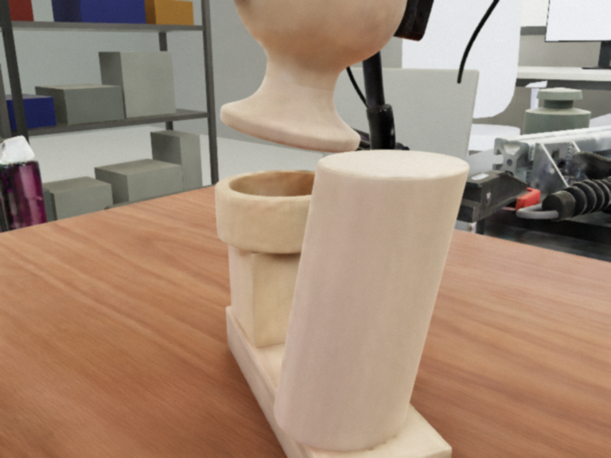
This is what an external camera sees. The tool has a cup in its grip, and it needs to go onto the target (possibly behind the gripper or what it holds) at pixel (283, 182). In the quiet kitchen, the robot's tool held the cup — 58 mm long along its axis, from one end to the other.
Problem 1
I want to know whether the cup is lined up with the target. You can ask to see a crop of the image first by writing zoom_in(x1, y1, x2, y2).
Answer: zoom_in(140, 10, 430, 300)
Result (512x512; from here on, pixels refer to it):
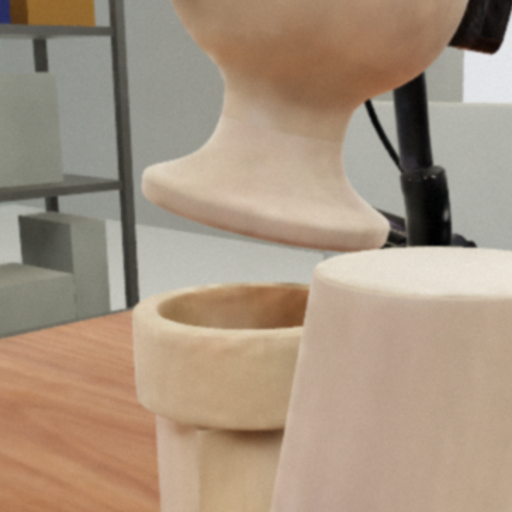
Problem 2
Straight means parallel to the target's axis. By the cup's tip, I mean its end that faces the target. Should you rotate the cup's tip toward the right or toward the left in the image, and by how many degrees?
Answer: Toward the right, 13°
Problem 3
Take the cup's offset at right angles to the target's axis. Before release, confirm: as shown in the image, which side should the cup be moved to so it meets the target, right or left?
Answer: Left
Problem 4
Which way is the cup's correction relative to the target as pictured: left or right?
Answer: Left
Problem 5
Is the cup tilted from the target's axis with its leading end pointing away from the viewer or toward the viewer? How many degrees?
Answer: away, 1°
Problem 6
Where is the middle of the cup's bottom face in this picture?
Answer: (263, 219)
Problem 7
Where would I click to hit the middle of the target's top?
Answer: (254, 305)
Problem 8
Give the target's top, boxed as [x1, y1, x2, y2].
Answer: [132, 281, 375, 335]
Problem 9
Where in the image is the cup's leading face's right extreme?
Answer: (383, 245)
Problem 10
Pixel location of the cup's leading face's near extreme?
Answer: (264, 241)
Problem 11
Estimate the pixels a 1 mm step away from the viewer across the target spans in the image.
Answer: 1.3
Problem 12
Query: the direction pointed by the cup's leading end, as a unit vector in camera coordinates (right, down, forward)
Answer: [-0.22, 0.93, 0.30]
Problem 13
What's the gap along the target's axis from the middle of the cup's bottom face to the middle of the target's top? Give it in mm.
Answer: 13.8 mm
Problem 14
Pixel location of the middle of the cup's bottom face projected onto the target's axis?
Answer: (252, 222)
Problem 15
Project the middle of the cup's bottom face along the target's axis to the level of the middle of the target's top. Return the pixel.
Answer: (264, 300)
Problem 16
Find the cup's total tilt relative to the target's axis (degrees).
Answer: 13°
